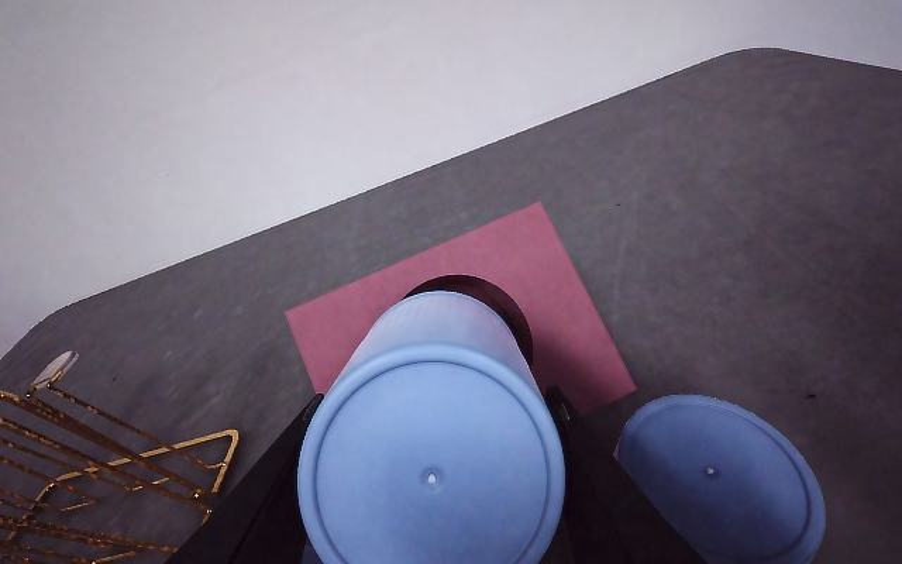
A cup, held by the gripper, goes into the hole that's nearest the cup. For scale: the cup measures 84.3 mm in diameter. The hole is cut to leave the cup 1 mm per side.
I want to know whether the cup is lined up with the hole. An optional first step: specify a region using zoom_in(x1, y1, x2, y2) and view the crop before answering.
zoom_in(230, 204, 590, 564)
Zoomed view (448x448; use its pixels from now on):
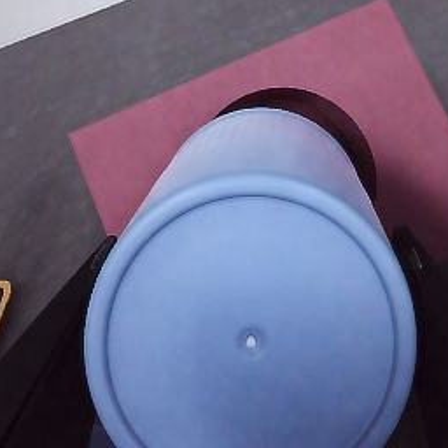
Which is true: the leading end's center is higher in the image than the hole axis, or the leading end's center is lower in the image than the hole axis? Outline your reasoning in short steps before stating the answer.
Leading end at [261, 210], hole at [283, 180]
Gap along the axis ≈ 18.2 mm
Pushed straight in, it lands at [261, 206]
Its miss has a component of 26.0 px toward the bottom of the picture
Scale that way ≈ 2.25 px/mm
Offset = 26.0 / 2.25 = 11.6 mm
Final answer: Lower
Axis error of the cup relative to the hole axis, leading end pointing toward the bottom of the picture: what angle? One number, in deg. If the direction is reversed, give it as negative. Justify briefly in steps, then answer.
Leading end at [261, 210]
50 mm back along its center line: [258, 245]
If it were straight, that would be at [260, 226]
The difference has a component of 19.2 px toward the bottom of the picture
At about 3.47 px/mm, that's 19.2 / 3.47 = 5.5 mm
Its back end leans asin(5.5 / 50) = 6° that way, so its leading end points toward the top of the picture
Final answer: -6
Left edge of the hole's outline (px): [188, 180]
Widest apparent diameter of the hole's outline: 192 px
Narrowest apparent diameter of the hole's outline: 187 px
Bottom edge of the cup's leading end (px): [261, 314]
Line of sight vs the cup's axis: 12 degrees
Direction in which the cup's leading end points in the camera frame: [-0.01, 0.05, 1.00]
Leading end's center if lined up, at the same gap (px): [285, 181]
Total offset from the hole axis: 15.2 mm
